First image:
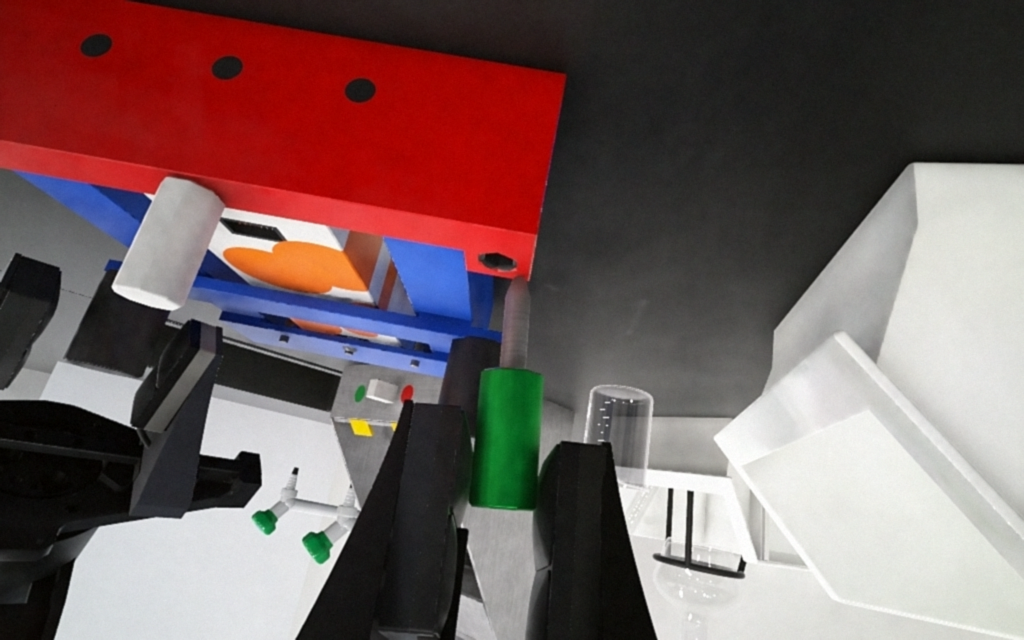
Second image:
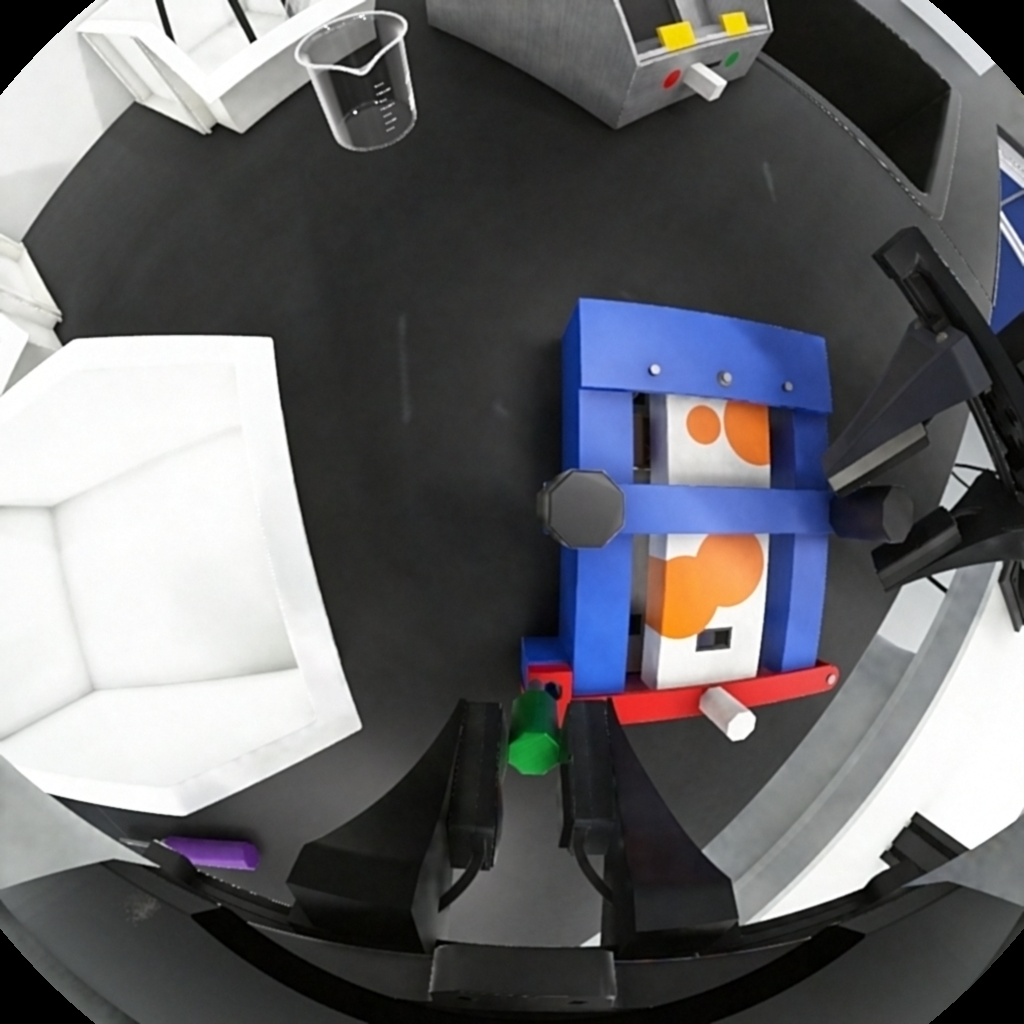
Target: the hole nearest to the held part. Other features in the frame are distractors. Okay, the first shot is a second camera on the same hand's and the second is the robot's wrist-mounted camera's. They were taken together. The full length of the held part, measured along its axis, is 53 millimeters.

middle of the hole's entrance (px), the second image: (550, 692)
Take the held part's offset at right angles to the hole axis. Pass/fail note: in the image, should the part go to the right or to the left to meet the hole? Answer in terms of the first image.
To the left
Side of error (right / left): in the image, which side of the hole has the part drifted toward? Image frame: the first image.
Right
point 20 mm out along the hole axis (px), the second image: (557, 715)
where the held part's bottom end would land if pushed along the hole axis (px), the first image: (519, 275)
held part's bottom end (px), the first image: (519, 277)
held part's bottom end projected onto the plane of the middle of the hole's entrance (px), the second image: (535, 680)
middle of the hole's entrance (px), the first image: (497, 262)
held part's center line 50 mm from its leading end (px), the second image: (533, 749)
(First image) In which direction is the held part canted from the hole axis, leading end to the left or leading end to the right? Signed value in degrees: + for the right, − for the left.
-6.0
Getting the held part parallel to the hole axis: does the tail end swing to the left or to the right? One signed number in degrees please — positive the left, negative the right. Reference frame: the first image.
+6.0
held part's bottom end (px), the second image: (535, 681)
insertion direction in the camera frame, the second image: [-0.04, -0.02, 1.00]
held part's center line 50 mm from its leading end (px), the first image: (502, 493)
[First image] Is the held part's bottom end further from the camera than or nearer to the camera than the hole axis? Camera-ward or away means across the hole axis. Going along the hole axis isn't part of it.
further
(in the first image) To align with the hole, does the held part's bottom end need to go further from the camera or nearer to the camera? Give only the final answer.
nearer
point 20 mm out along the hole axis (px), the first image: (480, 343)
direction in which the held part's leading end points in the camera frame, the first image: [0.08, -0.94, 0.32]
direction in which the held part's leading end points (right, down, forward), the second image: [0.06, -0.02, 1.00]
